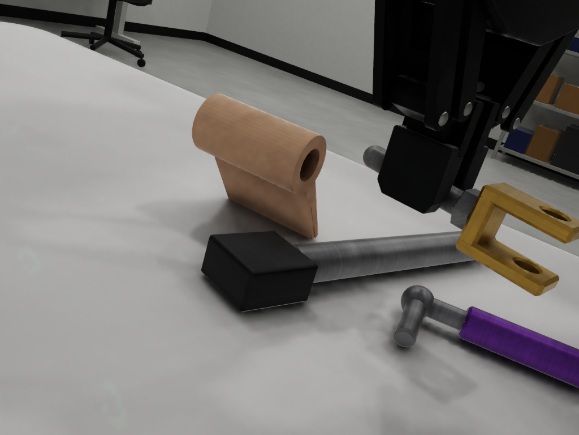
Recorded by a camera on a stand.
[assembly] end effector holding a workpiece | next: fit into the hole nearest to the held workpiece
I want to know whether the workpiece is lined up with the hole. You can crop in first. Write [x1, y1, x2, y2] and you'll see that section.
[280, 50, 450, 220]
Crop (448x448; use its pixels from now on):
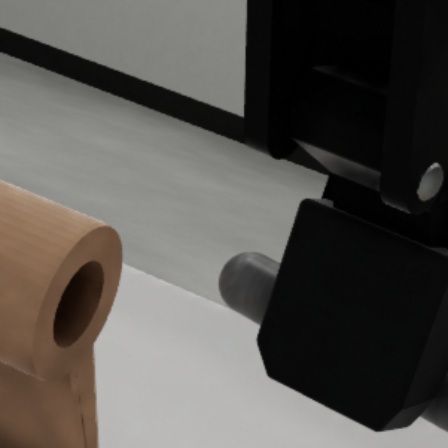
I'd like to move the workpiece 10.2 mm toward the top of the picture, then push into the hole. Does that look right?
Not yet. That move goes the wrong way. Swing the workpiece's back end 6° toward the top of the picture and 12° to the far side, pivoting on its leading end. Move the workpiece 10.2 mm toward the bottom of the picture. Then push it straight in.
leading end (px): x=226, y=270
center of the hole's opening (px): x=78, y=304
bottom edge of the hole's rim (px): x=60, y=347
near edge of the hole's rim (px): x=60, y=298
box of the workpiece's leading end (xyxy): [209, 246, 243, 293]
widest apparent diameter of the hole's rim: 93 px
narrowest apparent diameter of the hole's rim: 37 px
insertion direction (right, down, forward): [-0.83, -0.40, 0.40]
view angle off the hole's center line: 66°
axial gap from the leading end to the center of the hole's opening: 14.9 mm
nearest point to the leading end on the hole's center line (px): x=189, y=353
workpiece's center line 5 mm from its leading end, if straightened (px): x=265, y=286
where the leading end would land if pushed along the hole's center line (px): x=114, y=224
